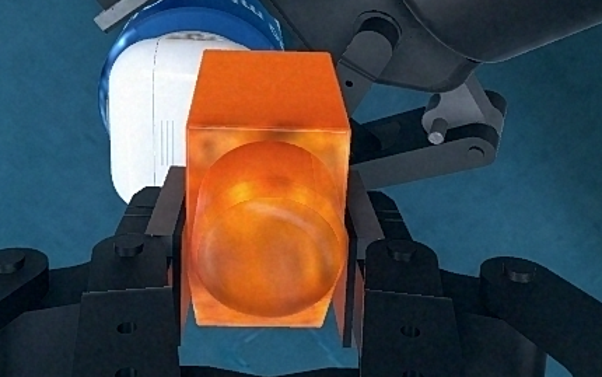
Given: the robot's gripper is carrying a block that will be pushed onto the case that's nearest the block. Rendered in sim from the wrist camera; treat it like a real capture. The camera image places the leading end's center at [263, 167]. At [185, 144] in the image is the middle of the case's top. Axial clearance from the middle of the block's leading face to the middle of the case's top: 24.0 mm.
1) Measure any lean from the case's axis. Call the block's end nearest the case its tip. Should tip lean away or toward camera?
away
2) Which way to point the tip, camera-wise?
Away from the camera.
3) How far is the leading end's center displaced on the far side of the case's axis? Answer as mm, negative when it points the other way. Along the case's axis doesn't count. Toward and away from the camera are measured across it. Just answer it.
-7.6
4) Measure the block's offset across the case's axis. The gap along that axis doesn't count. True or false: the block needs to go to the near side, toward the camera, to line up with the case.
False
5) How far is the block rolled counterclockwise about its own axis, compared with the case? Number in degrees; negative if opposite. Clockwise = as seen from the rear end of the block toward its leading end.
0
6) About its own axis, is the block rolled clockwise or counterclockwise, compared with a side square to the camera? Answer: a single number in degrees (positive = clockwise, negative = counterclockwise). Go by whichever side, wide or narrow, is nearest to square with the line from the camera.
2
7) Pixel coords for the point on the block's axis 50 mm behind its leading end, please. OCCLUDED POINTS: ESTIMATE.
[263, 305]
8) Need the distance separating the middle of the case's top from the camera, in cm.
20.1 cm
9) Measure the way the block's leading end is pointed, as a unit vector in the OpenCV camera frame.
[-0.02, -0.33, 0.94]
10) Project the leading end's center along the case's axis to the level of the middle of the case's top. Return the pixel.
[263, 127]
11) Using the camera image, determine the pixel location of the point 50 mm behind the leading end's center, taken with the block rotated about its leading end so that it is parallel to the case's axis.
[263, 297]
